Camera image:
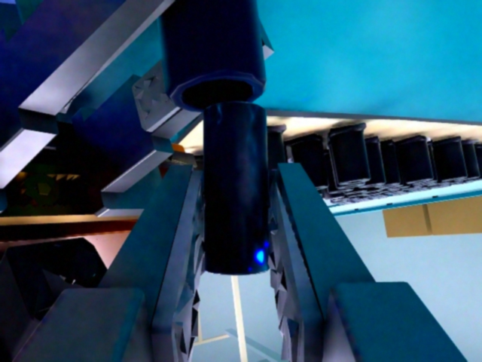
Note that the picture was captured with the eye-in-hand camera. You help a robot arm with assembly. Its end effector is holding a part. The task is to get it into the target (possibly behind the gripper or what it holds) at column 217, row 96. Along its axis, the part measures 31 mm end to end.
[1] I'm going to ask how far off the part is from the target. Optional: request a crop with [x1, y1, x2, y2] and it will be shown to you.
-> [130, 10, 410, 290]
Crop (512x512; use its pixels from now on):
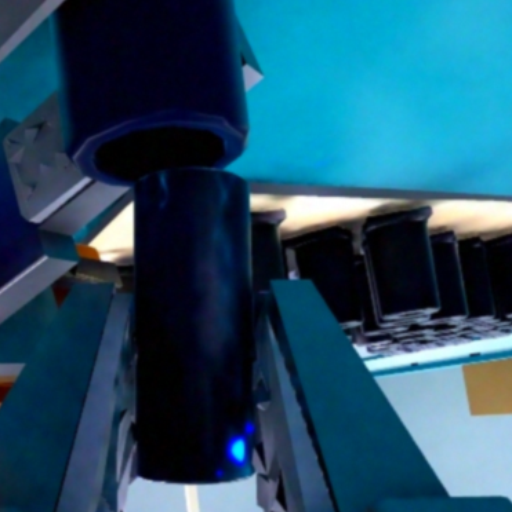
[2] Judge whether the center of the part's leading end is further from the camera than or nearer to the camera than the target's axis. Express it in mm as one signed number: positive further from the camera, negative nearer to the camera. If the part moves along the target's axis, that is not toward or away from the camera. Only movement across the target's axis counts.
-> 3.2
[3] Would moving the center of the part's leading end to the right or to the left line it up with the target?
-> Left
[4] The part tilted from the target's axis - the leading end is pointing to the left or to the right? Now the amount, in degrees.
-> 6° right
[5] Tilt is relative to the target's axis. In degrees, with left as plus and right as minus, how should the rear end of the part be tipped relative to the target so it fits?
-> -6°
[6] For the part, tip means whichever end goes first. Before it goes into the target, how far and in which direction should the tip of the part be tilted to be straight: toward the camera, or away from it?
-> 2° away from the camera
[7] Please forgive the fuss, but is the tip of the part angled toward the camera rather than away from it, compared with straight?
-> Yes
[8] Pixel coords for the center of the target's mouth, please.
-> (160, 157)
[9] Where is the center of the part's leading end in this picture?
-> (191, 184)
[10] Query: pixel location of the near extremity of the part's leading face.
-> (190, 165)
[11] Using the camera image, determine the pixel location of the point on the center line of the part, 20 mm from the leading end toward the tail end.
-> (194, 369)
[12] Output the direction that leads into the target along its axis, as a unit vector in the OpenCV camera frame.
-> [-0.12, -0.98, 0.15]
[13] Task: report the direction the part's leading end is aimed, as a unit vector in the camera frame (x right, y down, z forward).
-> [-0.02, -0.99, 0.11]
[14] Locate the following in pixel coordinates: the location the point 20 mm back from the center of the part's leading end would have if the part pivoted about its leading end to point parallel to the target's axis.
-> (214, 367)
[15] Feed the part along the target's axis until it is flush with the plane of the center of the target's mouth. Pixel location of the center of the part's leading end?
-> (189, 165)
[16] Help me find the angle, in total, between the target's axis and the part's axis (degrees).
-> 7
